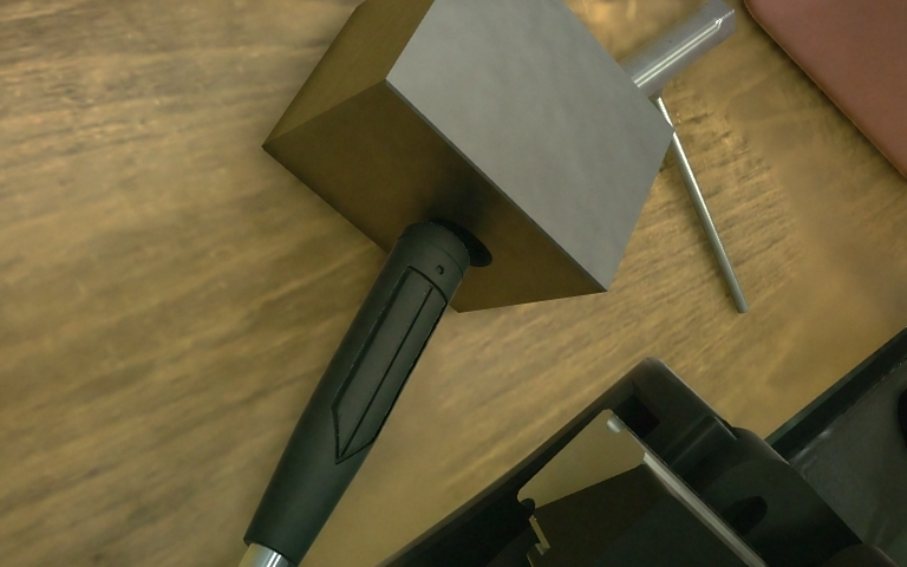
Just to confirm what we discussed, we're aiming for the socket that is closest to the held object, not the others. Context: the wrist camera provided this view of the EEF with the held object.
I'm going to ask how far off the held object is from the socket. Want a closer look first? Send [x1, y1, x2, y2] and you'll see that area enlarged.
[230, 110, 610, 490]
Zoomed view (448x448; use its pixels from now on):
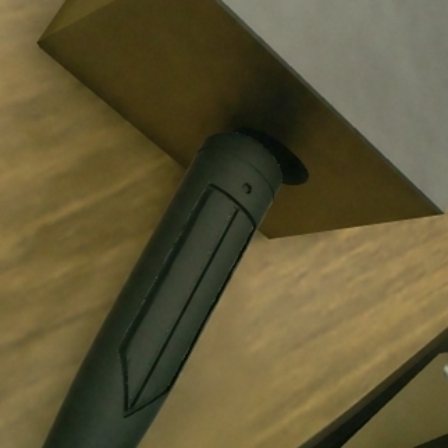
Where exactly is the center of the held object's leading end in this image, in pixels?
(247, 155)
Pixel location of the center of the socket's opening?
(268, 157)
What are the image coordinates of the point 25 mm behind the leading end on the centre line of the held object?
(194, 249)
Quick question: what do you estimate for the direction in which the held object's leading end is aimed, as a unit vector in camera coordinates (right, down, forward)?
[0.40, -0.76, 0.52]
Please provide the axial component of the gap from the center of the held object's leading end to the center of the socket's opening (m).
0.0020
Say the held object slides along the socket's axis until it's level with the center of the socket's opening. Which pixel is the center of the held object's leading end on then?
(251, 147)
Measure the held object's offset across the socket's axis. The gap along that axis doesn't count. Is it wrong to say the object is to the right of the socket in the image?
Yes
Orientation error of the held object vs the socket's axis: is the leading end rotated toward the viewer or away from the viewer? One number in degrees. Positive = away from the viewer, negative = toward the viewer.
6
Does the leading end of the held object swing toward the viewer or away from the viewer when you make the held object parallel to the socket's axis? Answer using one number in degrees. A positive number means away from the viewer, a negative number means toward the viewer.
-6
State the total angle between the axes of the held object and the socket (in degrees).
6
